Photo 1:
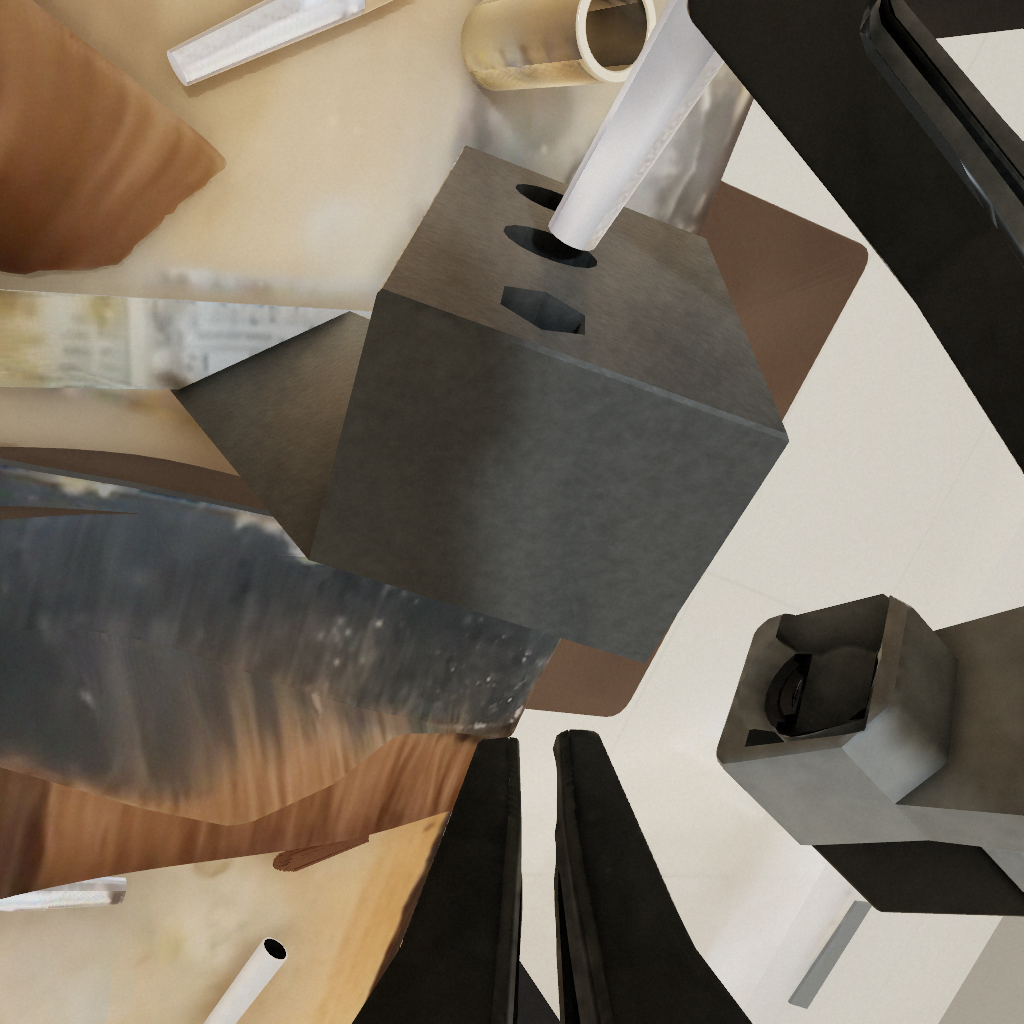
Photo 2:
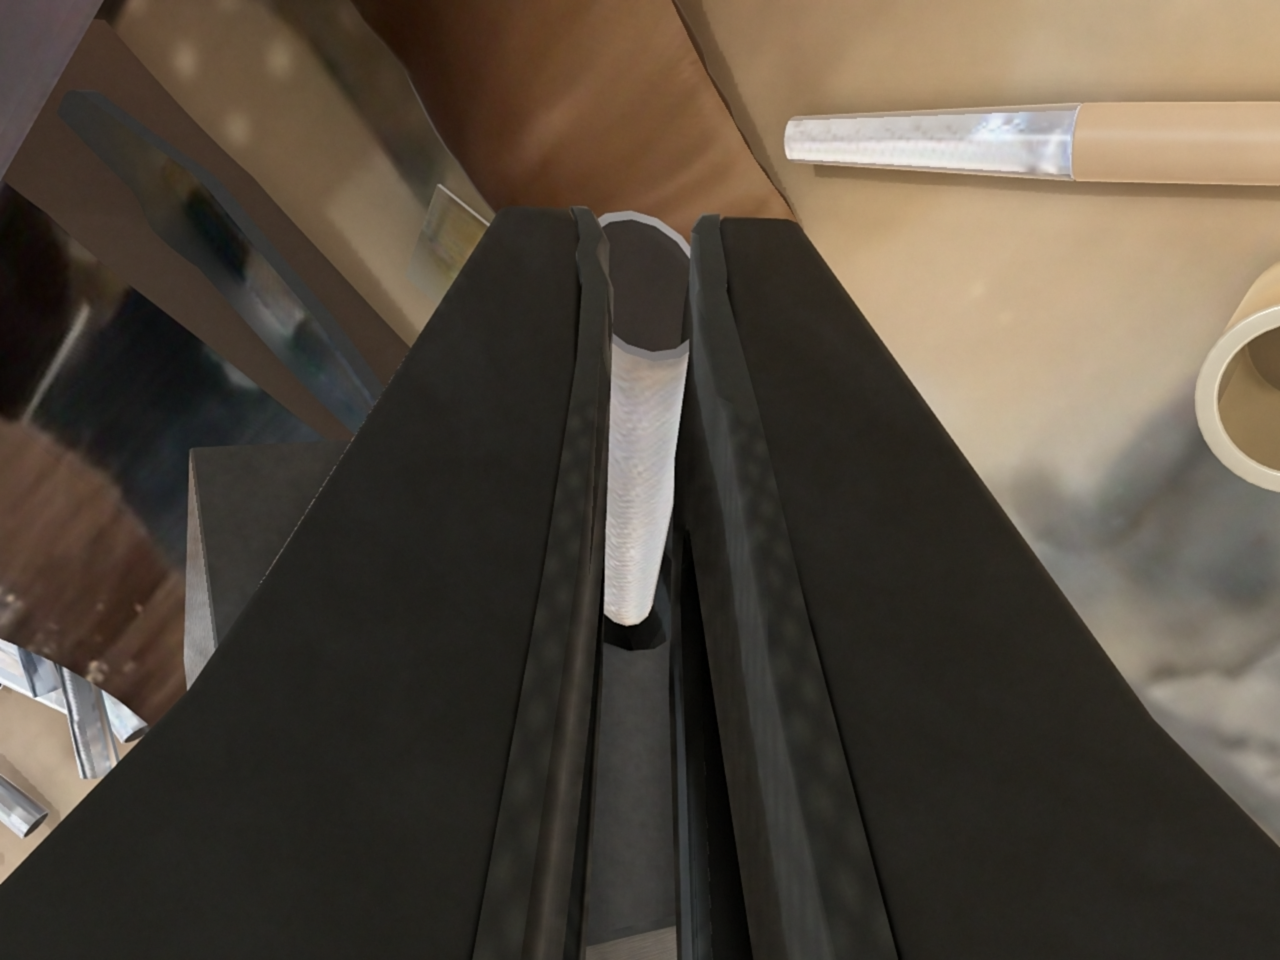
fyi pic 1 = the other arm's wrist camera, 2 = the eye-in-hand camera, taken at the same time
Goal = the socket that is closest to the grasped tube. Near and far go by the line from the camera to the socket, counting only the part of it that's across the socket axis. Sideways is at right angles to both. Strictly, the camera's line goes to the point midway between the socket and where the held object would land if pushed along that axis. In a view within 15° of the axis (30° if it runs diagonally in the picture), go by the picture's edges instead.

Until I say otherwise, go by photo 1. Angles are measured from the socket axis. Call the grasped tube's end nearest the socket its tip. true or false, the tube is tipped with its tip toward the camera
false

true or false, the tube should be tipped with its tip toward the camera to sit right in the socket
true

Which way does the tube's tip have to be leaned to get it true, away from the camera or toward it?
Toward

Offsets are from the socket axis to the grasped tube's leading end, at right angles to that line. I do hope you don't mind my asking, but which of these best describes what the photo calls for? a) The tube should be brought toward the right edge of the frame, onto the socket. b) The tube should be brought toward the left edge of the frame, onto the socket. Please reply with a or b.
b

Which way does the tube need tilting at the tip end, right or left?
Right

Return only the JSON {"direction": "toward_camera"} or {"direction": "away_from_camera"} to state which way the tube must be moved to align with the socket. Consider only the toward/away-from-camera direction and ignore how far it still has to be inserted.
{"direction": "away_from_camera"}

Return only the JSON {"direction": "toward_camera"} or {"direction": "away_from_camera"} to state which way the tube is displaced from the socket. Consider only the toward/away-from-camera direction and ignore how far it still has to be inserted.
{"direction": "toward_camera"}

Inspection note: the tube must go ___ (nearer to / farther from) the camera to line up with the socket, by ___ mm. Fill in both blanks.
Farther from, 1 mm
